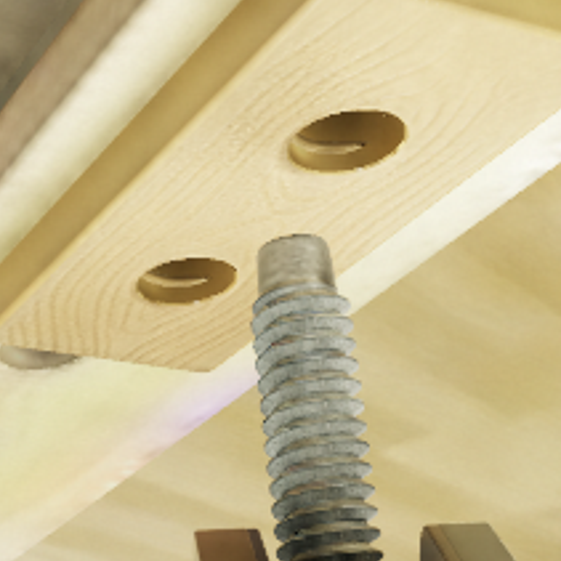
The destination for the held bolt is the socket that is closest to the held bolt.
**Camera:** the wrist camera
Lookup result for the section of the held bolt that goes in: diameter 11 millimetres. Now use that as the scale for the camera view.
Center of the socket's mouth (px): (347, 143)
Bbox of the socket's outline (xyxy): [289, 111, 406, 174]
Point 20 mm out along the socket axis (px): (372, 295)
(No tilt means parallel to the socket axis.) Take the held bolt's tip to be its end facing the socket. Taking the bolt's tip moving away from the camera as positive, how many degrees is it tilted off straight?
-3°
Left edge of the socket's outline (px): (288, 154)
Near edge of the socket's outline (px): (343, 112)
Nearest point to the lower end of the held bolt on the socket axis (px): (362, 236)
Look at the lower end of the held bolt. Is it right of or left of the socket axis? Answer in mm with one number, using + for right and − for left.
-8.0
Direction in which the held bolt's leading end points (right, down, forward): [-0.05, -0.95, 0.31]
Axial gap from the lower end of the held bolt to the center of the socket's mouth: 12.4 mm
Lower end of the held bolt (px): (292, 247)
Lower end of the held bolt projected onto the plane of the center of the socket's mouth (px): (278, 154)
